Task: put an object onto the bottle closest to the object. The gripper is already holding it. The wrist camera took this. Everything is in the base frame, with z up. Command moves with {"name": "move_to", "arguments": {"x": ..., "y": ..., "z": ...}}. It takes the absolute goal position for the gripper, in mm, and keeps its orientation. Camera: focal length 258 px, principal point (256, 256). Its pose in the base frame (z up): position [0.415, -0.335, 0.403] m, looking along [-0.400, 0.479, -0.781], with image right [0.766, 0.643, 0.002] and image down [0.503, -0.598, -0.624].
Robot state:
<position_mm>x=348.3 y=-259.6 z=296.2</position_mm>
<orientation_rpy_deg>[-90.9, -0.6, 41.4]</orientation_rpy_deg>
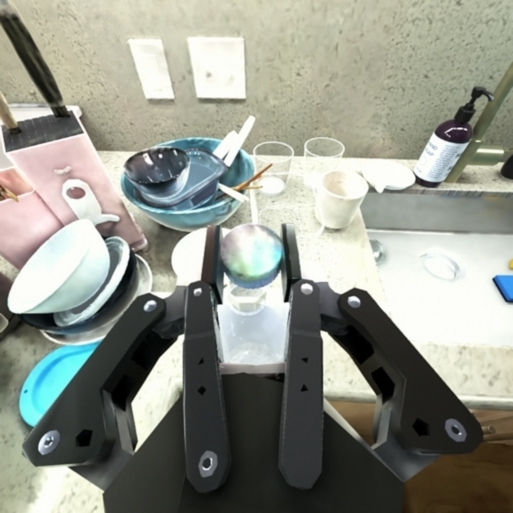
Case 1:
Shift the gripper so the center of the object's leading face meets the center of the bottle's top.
{"name": "move_to", "arguments": {"x": 341.1, "y": -257.7, "z": 262.0}}

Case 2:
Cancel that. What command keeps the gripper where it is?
{"name": "move_to", "arguments": {"x": 348.3, "y": -259.6, "z": 296.2}}
